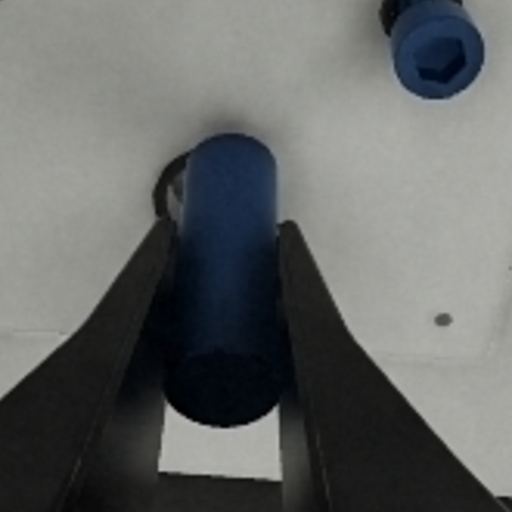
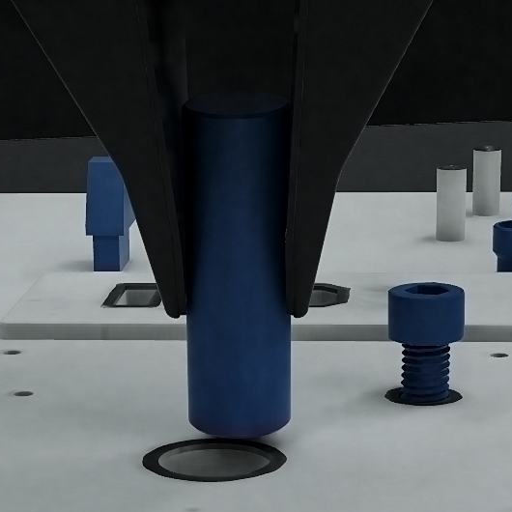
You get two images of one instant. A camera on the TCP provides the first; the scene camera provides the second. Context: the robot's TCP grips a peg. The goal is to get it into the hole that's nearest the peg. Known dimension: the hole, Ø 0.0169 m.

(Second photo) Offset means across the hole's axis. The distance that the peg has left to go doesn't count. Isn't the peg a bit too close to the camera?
No

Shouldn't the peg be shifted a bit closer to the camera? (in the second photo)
Yes

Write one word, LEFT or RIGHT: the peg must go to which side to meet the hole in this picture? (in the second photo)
LEFT

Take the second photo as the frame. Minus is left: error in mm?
4.0 mm

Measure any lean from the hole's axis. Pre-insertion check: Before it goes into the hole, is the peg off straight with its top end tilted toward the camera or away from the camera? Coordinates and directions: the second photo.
Its top end is tilted 6° toward the camera.
